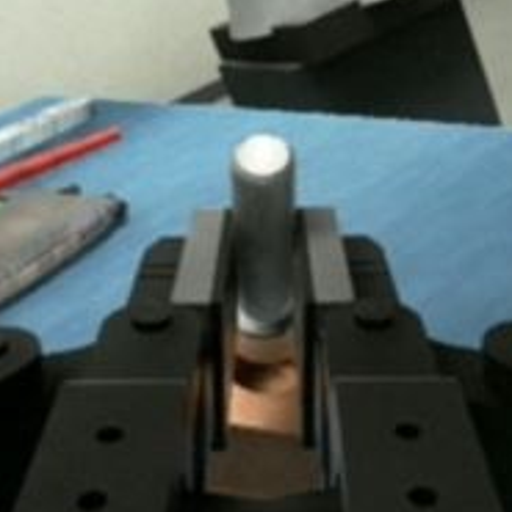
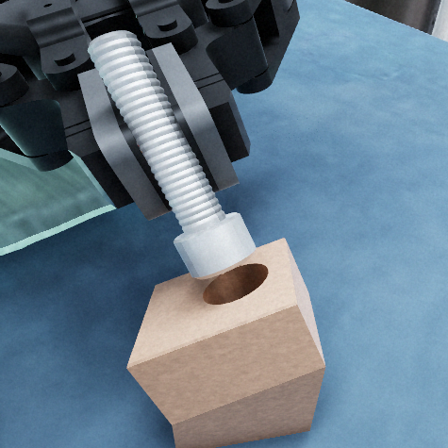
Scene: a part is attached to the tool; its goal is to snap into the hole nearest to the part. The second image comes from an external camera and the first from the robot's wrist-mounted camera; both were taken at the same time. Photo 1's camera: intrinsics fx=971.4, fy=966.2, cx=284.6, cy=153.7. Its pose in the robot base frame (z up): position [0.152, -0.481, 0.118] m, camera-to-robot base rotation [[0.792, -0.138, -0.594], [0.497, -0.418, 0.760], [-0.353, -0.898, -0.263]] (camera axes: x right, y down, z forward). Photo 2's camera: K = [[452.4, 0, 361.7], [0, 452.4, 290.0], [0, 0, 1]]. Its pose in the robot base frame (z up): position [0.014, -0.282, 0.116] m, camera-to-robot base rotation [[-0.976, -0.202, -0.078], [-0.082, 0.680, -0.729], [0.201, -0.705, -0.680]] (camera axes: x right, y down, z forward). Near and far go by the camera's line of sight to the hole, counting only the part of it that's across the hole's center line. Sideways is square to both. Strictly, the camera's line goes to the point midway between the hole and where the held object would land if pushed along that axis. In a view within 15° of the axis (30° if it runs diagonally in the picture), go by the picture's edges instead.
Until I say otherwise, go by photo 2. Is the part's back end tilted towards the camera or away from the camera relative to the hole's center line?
away

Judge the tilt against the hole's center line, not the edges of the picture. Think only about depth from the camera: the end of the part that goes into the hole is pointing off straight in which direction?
Toward the camera

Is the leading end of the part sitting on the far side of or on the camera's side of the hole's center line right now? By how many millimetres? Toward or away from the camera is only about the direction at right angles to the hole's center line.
1.9 mm to the camera's side

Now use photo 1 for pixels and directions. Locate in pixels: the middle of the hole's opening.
[266, 357]

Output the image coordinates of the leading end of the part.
[266, 328]

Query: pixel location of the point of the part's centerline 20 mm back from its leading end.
[265, 267]

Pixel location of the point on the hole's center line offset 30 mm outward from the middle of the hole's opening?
[266, 239]

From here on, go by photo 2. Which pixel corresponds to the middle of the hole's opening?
[235, 283]

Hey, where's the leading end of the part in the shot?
[226, 265]

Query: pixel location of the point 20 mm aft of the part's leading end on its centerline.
[184, 183]

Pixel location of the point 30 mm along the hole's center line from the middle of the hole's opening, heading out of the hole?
[173, 167]

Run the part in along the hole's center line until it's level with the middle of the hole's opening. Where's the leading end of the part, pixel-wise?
[237, 286]

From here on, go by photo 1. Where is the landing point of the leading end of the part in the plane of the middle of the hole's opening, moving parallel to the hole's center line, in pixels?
[266, 349]
